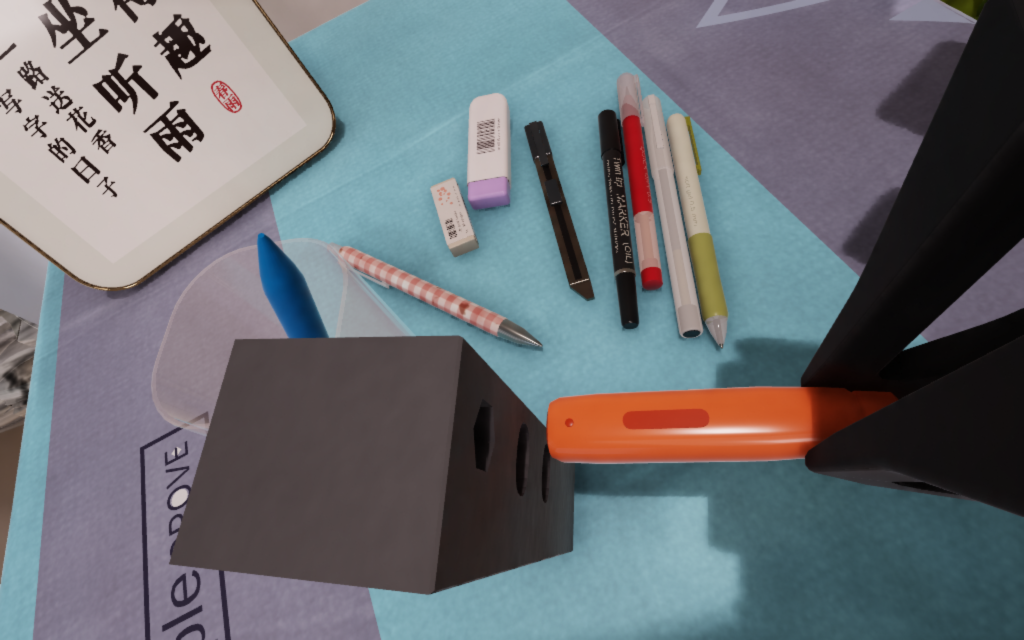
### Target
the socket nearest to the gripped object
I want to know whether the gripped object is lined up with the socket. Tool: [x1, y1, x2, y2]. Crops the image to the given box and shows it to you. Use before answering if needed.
[440, 230, 850, 640]
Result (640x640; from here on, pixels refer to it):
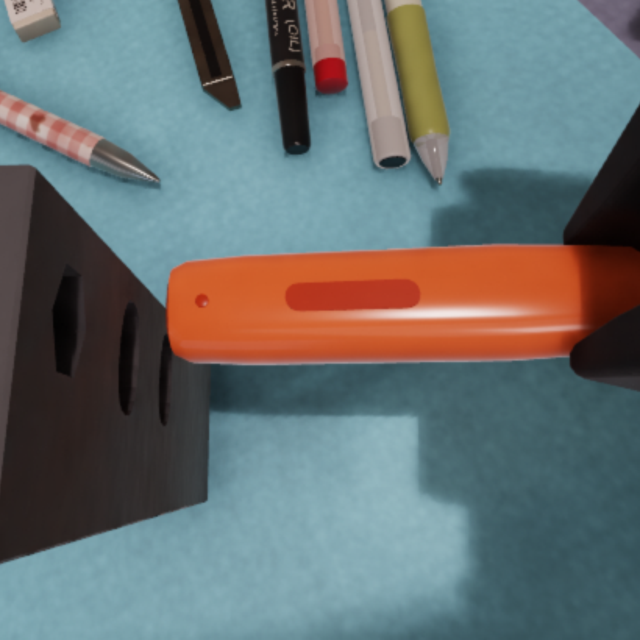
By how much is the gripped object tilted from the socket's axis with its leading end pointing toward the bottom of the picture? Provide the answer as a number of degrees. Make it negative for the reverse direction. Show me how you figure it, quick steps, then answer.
Leading end at (171,311)
50 mm back along its center line: (527,301)
If it were straight, that would be at (525,322)
The difference has a component of 20.6 px toward the top of the picture
At about 7.42 px/mm, that's 20.6 / 7.42 = 2.8 mm
Its rear end leans asin(2.8 / 50) = 3° that way, so its leading end points toward the bottom of the picture
Final answer: 3
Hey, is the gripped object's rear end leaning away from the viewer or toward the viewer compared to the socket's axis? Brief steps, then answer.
Leading end at (171,311)
50 mm back along its center line: (527,301)
If it were straight, that would be at (525,322)
The difference has a component of 5.5 px toward the viewer
At about 1.9 px/mm, that's 5.5 / 1.9 = 2.9 mm
Its rear end leans asin(2.9 / 50) = 3° that way, so its leading end points away from the viewer
Final answer: Toward
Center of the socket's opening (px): (129,357)
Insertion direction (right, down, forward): [-0.97, 0.02, 0.24]
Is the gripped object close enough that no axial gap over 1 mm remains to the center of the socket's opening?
No
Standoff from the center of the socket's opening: 6.0 mm
